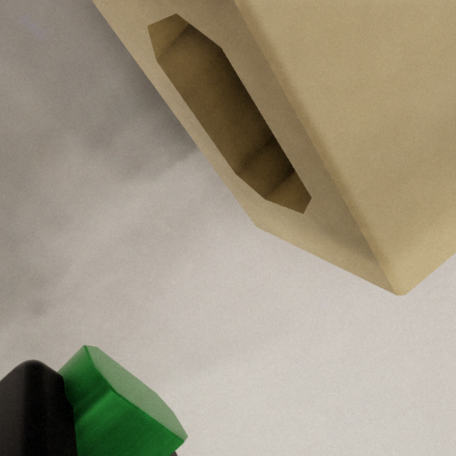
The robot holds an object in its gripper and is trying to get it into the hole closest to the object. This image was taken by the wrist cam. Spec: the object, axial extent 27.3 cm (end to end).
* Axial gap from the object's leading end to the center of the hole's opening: 29.2 mm
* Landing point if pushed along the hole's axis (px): [303, 240]
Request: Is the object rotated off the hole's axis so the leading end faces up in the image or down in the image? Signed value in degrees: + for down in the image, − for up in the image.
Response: -1
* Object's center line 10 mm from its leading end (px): [90, 438]
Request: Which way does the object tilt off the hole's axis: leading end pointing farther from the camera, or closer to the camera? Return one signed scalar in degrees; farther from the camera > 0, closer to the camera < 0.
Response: 0
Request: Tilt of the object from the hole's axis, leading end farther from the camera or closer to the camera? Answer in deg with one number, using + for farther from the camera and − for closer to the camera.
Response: 0
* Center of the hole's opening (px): [229, 125]
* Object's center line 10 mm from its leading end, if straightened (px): [89, 437]
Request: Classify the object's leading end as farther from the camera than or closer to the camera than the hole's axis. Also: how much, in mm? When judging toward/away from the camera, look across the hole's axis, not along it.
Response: Farther, 9.7 mm
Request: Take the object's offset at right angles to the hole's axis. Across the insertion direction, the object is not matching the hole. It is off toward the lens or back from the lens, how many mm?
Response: Back from the lens, 9.7 mm.
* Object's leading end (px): [139, 392]
